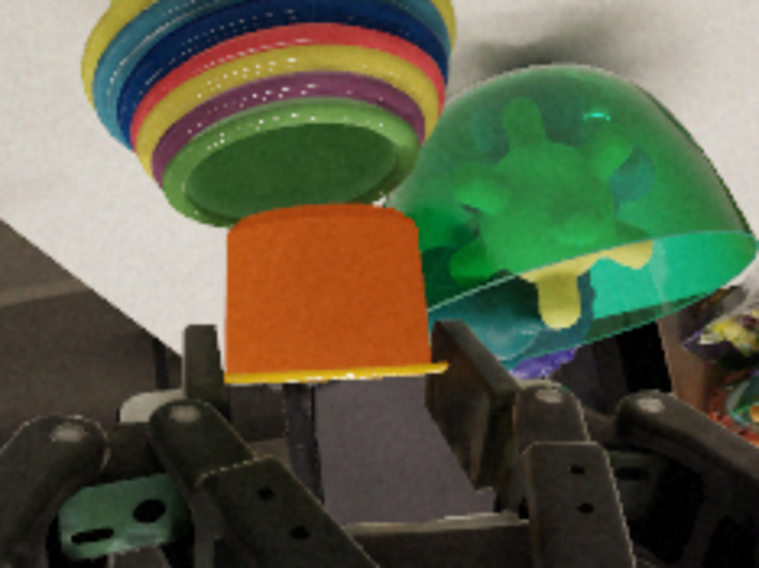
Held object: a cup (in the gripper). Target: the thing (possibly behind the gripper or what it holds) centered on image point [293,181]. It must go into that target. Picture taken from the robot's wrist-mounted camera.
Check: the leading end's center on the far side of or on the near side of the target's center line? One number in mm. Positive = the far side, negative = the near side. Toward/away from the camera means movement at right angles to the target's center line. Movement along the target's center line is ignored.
10

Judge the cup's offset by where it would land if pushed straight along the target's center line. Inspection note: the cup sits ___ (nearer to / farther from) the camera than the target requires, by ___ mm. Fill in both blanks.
Farther from, 10 mm

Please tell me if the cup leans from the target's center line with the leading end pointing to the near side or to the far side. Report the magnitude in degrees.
near side, 12°

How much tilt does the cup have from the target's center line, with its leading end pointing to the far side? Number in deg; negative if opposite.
-12

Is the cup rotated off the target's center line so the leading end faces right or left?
right

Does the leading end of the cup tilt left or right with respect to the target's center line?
right
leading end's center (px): (320, 221)
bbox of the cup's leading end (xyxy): [230, 201, 410, 236]
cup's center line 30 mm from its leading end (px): (327, 359)
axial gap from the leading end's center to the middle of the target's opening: 6 mm
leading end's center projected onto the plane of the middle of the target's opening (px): (316, 197)
